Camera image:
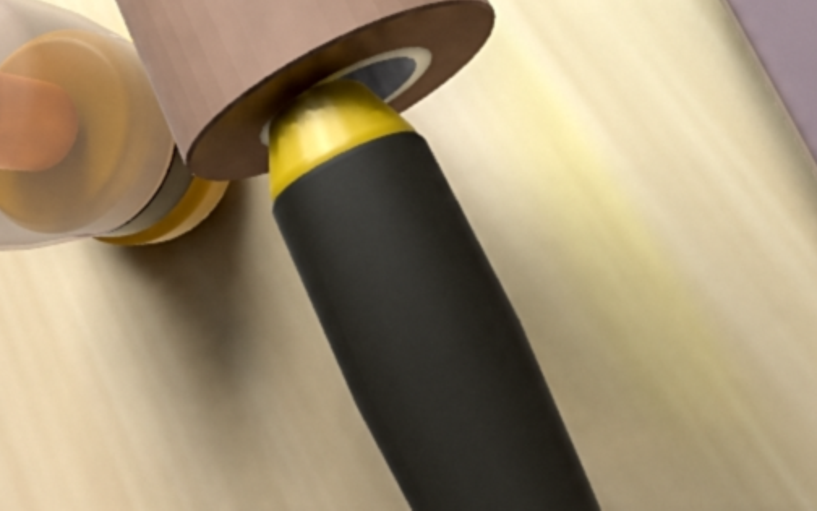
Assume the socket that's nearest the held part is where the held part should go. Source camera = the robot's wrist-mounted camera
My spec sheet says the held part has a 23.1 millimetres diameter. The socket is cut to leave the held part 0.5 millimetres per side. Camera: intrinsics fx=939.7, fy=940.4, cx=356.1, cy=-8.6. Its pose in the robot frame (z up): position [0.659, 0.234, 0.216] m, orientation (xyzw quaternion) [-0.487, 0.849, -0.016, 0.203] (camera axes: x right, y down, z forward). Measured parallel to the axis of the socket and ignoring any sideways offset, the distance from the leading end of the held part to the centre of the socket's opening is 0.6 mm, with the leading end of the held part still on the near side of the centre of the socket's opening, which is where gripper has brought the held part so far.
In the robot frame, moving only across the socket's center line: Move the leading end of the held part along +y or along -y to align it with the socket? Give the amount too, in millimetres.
1 mm -y

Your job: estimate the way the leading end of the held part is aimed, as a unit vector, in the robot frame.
[1.00, -0.01, -0.01]

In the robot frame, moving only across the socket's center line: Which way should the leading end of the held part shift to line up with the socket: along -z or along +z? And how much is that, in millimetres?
13 mm -z

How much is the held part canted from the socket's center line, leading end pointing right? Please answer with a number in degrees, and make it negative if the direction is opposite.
0.7

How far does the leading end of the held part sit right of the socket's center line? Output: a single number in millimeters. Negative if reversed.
-5

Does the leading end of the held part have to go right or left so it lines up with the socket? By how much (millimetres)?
5 mm right

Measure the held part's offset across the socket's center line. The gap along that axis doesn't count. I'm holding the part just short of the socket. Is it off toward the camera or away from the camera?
It's off toward the camera.

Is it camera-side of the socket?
Yes.

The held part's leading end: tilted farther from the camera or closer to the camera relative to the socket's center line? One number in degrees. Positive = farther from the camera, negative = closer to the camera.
0.1
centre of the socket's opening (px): [347, 98]
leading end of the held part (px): [310, 95]
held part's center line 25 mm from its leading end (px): [389, 259]
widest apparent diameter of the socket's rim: 157 px
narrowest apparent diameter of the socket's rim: 43 px
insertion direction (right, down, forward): [-0.44, -0.82, 0.36]
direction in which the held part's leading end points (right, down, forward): [-0.43, -0.82, 0.36]
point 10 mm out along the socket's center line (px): [376, 156]
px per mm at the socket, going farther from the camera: 1.8
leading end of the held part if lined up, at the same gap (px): [349, 102]
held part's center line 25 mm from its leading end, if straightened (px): [391, 258]
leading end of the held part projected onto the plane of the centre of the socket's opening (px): [308, 91]
